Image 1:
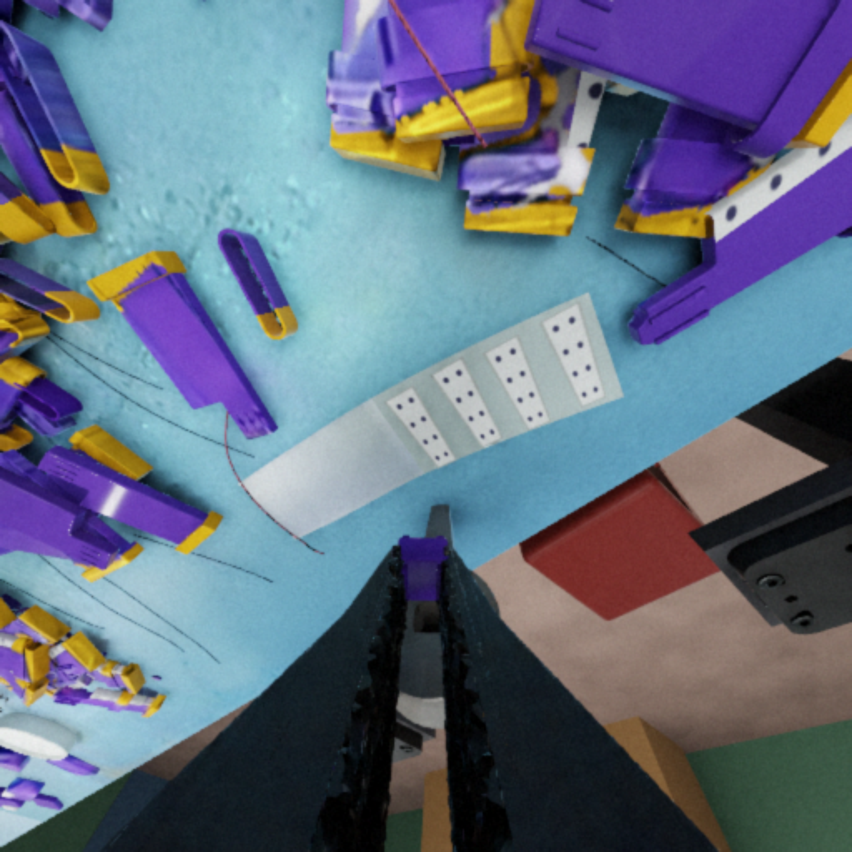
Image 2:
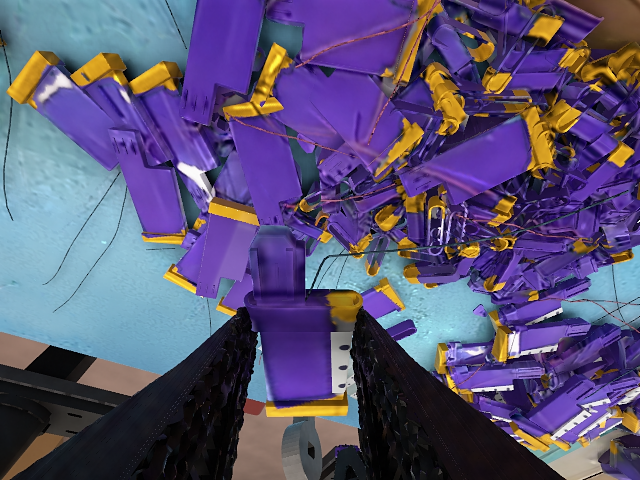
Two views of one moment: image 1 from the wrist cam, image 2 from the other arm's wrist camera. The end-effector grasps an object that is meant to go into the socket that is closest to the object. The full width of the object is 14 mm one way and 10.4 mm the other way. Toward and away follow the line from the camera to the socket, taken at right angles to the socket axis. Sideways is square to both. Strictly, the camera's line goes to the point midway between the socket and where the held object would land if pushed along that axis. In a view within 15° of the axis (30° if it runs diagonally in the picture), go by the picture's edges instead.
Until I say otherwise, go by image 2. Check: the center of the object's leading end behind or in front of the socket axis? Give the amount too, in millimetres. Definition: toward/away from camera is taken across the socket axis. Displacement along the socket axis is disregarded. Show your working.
Image 2: leading end at (336, 453), socket at (311, 450)
Image 1: leading end at (422, 589), socket at (432, 616)
Let g be the gap along the axis, d the offset away from image 2's camera, and s the offset downward in image 2
s ≈ 7.1 mm
In image 2 it looks 22.9 mm out along the axis: 0.9 g + 0.43 d - 0.01 s = 22.9
In image 1 it looks -0.9 mm across the axis (right is positive): 0.99 d + 0.11 s = -0.9
Solving: g = 26.3 mm, d = -1.7 mm
Answer: 1.7 mm in front
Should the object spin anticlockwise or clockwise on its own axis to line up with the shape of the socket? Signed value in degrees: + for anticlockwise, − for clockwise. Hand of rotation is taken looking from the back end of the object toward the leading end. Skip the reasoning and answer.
-3
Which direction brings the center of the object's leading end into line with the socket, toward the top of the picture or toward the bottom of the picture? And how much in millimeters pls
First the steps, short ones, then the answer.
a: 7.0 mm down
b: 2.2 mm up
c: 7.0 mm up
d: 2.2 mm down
Leading end at (336, 453), socket at (311, 450)
Gap along the axis ≈ 26.2 mm
Pushed straight in, it lands at (311, 459)
Its miss has a component of 9.1 px toward the bottom of the picture
Scale that way ≈ 1.3 px/mm
Offset = 9.1 / 1.3 = 7.0 mm
Answer: c
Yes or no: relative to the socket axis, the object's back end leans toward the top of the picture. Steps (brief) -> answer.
Leading end at (336, 453)
10 mm back along its center line: (346, 454)
If it were straight, that would be at (345, 451)
The difference has a component of 3.0 px toward the bottom of the picture
At about 1.36 px/mm, that's 3.0 / 1.36 = 2.2 mm
Its back end leans asin(2.2 / 10) = 13° that way, so its leading end points toward the top of the picture
Answer: no
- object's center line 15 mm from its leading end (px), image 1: (422, 565)
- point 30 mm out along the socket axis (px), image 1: (418, 563)
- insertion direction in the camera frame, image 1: [0.17, 0.88, 0.44]
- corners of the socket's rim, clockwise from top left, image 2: (308, 440), (314, 446), (314, 460), (307, 453)
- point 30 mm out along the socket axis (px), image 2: (338, 443)
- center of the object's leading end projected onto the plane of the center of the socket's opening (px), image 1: (435, 636)
